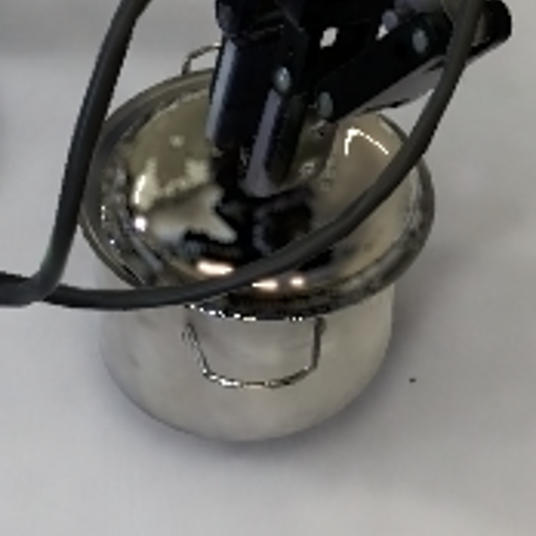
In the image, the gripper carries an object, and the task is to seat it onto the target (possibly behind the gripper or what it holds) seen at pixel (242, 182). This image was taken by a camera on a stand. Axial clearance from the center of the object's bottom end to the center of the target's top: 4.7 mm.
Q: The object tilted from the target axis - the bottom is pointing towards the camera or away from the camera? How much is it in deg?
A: Towards, 2 degrees
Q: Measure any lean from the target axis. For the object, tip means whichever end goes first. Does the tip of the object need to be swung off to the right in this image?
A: Yes.
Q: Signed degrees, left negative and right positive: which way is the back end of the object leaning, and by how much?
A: +3°
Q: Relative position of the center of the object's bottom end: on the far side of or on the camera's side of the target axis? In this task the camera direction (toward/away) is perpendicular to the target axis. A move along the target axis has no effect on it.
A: Camera's side
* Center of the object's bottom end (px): (269,194)
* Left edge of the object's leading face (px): (99,194)
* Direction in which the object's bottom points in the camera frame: [-0.13, 0.76, 0.64]
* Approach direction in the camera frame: [-0.08, 0.74, 0.67]
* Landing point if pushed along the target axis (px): (269,205)
